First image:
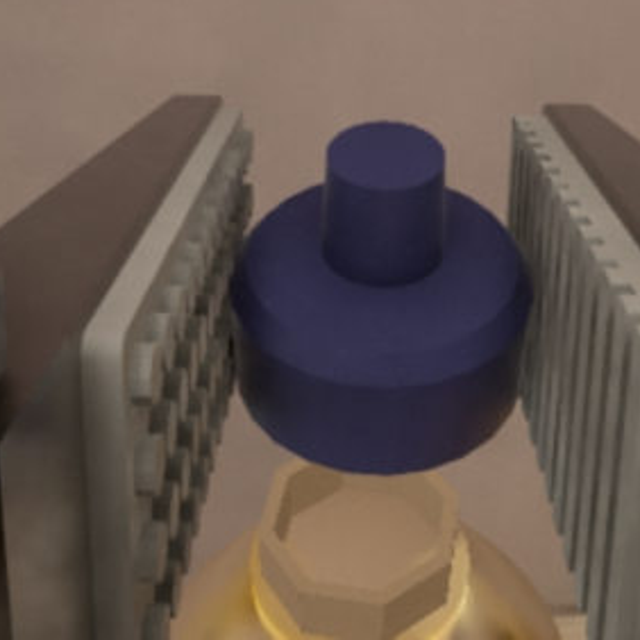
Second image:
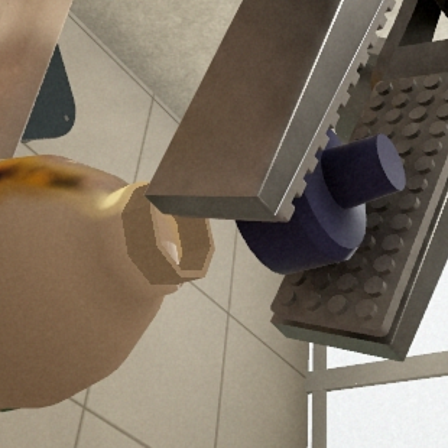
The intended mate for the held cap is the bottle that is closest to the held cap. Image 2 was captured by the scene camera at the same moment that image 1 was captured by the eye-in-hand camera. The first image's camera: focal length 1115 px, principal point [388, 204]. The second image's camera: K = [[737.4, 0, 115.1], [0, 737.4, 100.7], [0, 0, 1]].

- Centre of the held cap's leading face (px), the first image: [379, 360]
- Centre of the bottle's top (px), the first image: [360, 514]
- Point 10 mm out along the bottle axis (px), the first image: [361, 447]
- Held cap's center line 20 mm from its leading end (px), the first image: [385, 175]
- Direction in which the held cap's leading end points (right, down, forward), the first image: [-0.03, 0.79, 0.61]
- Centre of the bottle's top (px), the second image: [183, 227]
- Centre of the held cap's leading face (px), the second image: [267, 200]
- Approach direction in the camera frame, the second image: [-0.74, 0.35, 0.58]
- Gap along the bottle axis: 19.5 mm
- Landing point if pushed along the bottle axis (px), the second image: [176, 229]
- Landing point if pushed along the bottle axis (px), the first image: [377, 499]
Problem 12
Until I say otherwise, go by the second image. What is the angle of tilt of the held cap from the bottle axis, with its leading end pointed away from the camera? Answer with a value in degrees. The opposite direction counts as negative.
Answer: +0.8
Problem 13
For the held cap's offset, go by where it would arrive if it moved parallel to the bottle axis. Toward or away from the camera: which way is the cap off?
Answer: Toward the camera
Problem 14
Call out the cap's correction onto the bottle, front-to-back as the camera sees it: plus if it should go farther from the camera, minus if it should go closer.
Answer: +2.3 mm
